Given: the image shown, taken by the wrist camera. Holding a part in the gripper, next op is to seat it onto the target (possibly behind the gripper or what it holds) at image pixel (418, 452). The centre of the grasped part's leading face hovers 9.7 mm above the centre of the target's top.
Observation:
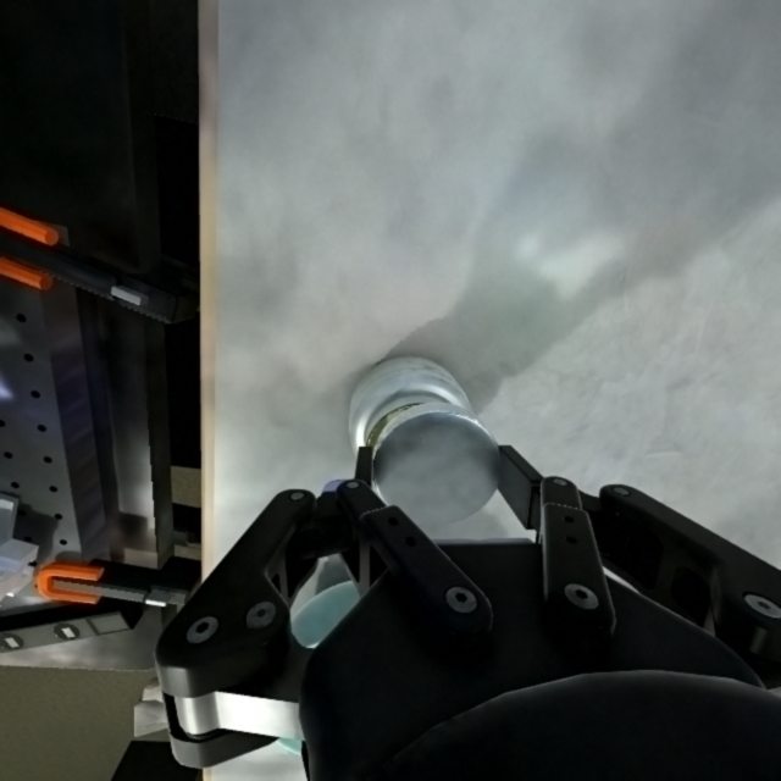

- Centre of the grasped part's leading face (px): [434, 459]
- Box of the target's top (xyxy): [364, 403, 470, 497]
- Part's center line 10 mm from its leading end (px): [437, 469]
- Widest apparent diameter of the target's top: 106 px
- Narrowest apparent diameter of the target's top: 92 px
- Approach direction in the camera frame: [-0.06, -0.34, 0.94]
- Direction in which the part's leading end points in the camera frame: [-0.02, -0.30, 0.95]
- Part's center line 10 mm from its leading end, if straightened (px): [437, 470]
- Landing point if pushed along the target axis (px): [430, 450]
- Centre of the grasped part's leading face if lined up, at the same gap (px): [421, 462]
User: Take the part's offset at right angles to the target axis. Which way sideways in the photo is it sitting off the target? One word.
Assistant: right
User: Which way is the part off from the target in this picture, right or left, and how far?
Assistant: Right, 6.9 mm
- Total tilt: 4°
